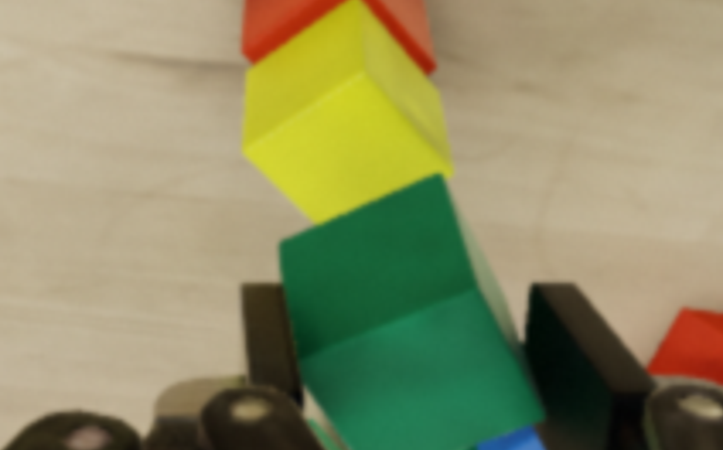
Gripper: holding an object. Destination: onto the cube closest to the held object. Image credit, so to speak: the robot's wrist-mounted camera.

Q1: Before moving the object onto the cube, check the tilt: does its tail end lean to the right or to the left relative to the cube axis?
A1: right
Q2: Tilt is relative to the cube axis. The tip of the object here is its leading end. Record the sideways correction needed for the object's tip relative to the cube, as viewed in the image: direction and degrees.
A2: Right, 4°
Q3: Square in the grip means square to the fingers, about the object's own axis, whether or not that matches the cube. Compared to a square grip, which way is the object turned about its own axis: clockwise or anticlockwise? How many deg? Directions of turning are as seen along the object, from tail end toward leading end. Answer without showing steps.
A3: 29° anticlockwise
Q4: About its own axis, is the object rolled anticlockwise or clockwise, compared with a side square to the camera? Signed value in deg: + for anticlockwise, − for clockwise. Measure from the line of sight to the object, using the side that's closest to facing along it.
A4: 13
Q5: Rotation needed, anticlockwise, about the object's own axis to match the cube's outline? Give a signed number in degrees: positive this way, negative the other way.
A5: 12
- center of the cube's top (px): (348, 164)
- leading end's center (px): (392, 267)
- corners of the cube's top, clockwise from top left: (238, 152), (363, 70), (457, 176), (335, 247)
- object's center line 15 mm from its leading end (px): (406, 328)
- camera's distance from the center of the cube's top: 20.2 cm
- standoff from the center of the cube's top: 29.6 mm
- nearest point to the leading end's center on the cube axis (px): (355, 270)
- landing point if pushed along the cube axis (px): (381, 162)
